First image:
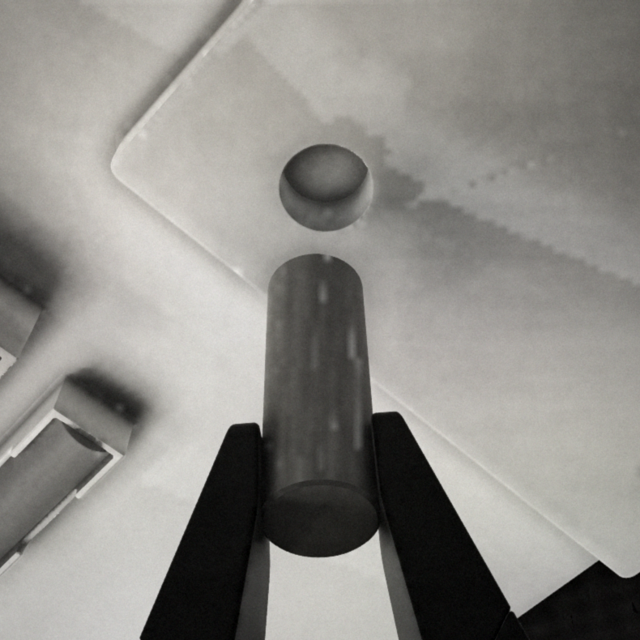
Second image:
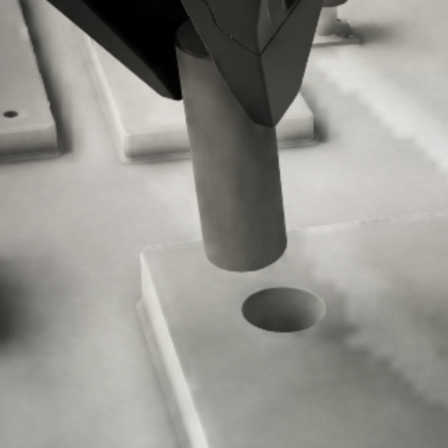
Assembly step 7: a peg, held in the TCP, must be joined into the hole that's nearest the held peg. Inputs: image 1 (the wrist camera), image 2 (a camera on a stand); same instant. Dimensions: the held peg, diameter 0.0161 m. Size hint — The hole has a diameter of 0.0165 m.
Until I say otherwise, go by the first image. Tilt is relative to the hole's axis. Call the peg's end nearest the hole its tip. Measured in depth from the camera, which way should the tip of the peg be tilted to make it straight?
Away from the camera

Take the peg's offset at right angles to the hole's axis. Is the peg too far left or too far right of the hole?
left

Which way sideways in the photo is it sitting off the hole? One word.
left

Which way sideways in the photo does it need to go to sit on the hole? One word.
right

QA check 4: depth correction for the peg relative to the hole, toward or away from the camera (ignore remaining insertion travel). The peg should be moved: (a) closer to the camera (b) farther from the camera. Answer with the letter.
a

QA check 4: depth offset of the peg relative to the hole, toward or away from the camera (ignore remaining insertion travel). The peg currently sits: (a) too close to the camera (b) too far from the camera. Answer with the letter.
b
